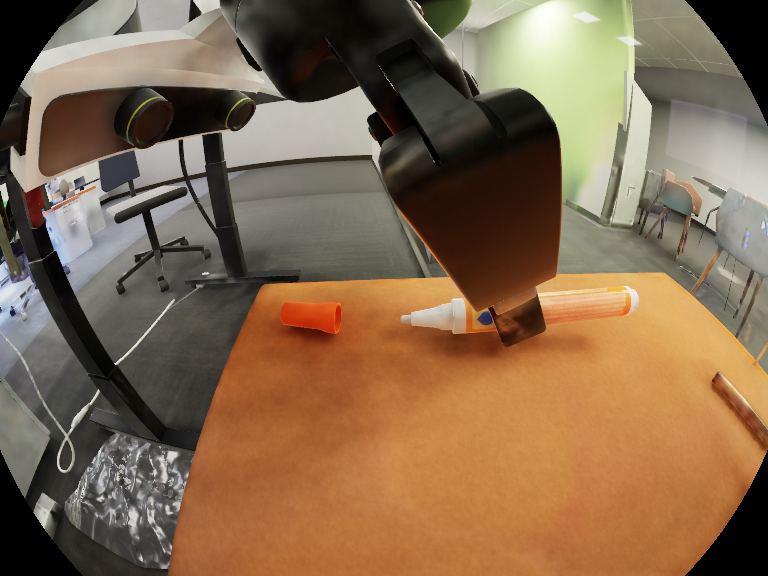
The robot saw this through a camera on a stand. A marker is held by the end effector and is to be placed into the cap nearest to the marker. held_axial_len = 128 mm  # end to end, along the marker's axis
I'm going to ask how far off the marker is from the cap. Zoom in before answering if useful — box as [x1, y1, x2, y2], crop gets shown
[310, 220, 470, 380]
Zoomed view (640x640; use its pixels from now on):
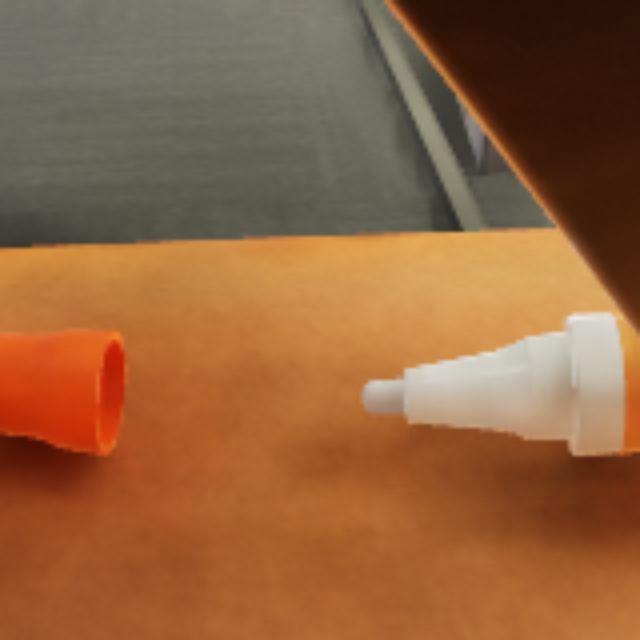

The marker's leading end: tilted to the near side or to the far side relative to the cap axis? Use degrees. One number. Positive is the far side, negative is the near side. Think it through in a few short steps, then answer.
If it were straight, the marker would be seen about 89° from end-on
It's seen about 85° from end-on
Its tail end leans 89 - 85 = 4° to the near side, so its leading end points to the far side
=> 4

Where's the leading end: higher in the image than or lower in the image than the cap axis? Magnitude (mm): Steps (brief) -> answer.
Leading end at (362,398), cap at (111,393)
Gap along the axis ≈ 29.5 mm
Pushed straight in, it lands at (112,378)
Its miss has a component of 15.0 px toward the top of the picture
Scale that way ≈ 8.45 px/mm
Offset = 15.0 / 8.45 = 1.8 mm
=> 1.8 mm higher

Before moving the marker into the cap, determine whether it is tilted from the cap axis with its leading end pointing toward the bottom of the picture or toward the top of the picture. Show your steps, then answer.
Leading end at (362,398)
30 mm back along its center line: (622,382)
If it were straight, that would be at (619,414)
The difference has a component of 32.3 px toward the top of the picture
At about 8.67 px/mm, that's 32.3 / 8.67 = 3.7 mm
Its tail end leans asin(3.7 / 30) = 7° that way, so its leading end points toward the bottom of the picture
=> down

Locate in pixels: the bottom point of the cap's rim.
(107,447)

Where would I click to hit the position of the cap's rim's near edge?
(98,392)

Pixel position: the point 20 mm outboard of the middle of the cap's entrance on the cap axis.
(279,407)

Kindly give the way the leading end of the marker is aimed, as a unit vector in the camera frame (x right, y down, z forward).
[-0.99, 0.06, 0.13]

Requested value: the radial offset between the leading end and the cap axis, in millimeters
1.8
